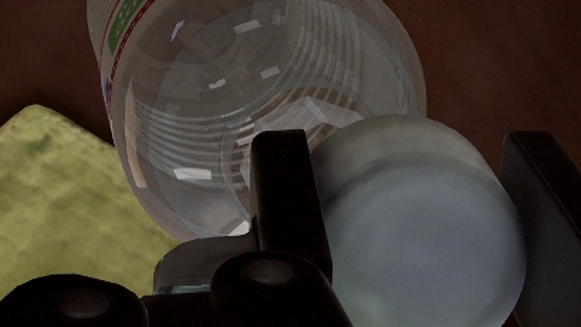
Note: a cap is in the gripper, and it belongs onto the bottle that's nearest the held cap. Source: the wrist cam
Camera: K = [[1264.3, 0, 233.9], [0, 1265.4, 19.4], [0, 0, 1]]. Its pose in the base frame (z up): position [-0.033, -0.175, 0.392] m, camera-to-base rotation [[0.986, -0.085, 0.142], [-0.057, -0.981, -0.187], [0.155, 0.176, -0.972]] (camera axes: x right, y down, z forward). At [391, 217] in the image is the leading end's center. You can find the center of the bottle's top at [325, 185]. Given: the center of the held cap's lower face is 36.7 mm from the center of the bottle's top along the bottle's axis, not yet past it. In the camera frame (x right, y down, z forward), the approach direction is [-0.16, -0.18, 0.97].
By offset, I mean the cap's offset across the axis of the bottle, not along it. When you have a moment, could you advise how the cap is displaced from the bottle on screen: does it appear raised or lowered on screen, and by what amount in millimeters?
Raised, 7 mm
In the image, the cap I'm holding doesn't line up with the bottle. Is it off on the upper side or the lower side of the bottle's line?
upper
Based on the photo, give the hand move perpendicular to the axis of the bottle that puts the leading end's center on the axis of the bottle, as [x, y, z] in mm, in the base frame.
[-1.2, -6.9, 0.0]
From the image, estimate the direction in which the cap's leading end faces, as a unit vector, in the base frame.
[0.10, 0.03, -0.99]
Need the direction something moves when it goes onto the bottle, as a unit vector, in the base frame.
[0.00, 0.00, -1.00]
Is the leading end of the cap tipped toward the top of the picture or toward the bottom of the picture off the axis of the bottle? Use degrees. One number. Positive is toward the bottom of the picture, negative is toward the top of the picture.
-2.2
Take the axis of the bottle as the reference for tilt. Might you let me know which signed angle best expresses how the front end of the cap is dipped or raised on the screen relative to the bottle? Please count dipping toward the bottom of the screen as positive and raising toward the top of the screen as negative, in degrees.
-2.2°
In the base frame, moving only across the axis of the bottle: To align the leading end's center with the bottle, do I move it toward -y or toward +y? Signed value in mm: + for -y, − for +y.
7
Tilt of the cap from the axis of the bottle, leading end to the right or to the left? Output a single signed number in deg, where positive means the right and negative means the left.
5.9
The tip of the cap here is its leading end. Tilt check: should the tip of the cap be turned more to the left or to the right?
left
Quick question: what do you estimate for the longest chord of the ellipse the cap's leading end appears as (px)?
218 px
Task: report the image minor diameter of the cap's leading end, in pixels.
201 px
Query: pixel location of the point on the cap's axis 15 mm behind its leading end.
[412, 261]
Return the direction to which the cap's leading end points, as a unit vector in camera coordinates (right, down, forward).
[-0.05, -0.22, 0.97]
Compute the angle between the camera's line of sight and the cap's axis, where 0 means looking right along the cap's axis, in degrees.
23.6°
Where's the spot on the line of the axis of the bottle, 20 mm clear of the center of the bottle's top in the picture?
[355, 225]
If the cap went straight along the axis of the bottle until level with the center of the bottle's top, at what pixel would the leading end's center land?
[330, 144]
